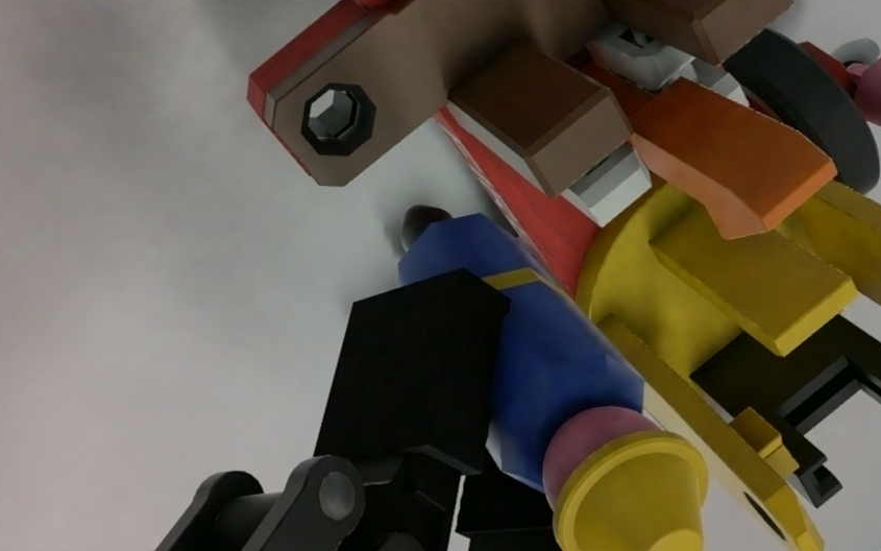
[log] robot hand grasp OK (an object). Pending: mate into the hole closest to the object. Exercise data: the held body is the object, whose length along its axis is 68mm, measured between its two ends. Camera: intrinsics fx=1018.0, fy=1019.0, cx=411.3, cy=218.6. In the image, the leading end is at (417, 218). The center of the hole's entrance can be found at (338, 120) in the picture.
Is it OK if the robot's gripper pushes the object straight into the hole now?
No. Shift the object 4.5 mm to the left and 7.3 mm toward the top of the picture. Then push it straight in.
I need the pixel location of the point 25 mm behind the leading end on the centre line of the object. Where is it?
(483, 306)
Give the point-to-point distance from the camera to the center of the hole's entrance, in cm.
16.1 cm
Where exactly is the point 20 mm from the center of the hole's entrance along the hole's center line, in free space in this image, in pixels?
(378, 165)
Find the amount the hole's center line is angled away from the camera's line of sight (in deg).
25
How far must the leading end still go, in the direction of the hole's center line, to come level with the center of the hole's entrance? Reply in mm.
23.6 mm
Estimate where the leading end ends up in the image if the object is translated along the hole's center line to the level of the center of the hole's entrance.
(366, 159)
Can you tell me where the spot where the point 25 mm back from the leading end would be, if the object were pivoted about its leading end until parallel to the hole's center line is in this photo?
(489, 300)
